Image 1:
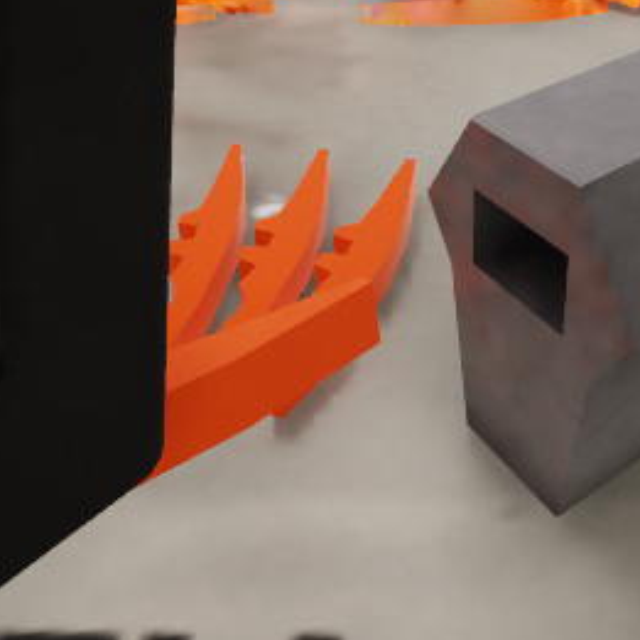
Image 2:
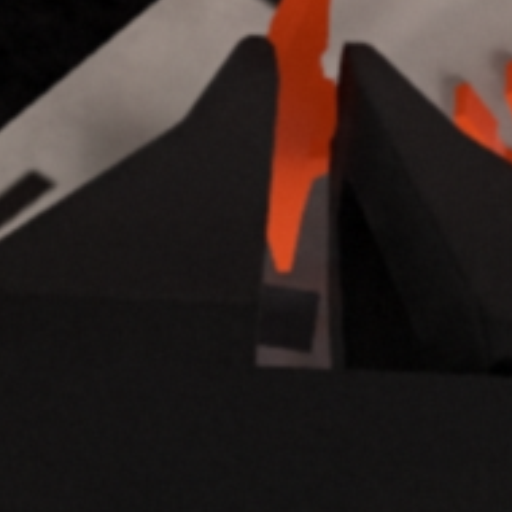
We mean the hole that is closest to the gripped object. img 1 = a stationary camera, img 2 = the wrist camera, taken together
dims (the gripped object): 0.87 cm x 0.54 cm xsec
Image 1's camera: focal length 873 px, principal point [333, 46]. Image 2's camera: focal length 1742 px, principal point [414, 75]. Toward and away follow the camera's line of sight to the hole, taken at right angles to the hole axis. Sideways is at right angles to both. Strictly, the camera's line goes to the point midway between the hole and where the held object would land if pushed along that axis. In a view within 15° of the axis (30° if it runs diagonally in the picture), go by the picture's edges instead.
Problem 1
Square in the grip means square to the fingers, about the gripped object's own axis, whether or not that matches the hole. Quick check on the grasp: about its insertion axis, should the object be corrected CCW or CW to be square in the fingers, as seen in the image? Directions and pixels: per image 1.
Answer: CW
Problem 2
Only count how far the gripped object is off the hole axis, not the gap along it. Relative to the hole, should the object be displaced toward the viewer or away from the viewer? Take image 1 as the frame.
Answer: Away from the viewer
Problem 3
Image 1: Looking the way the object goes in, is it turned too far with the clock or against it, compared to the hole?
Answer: Against it
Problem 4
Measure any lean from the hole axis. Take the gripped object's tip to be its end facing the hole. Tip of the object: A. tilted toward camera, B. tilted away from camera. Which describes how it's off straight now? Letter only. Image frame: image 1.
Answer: B
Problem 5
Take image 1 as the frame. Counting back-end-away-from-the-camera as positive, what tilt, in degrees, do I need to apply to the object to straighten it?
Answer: 3 degrees
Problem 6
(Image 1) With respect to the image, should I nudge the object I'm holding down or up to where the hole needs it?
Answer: down
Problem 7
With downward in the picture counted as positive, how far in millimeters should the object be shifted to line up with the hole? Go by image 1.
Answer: +2 mm
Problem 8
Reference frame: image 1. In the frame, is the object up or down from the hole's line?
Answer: It's up from the line in the frame.
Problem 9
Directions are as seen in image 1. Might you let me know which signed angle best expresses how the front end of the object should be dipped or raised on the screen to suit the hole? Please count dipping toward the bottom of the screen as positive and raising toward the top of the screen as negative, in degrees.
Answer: -3°
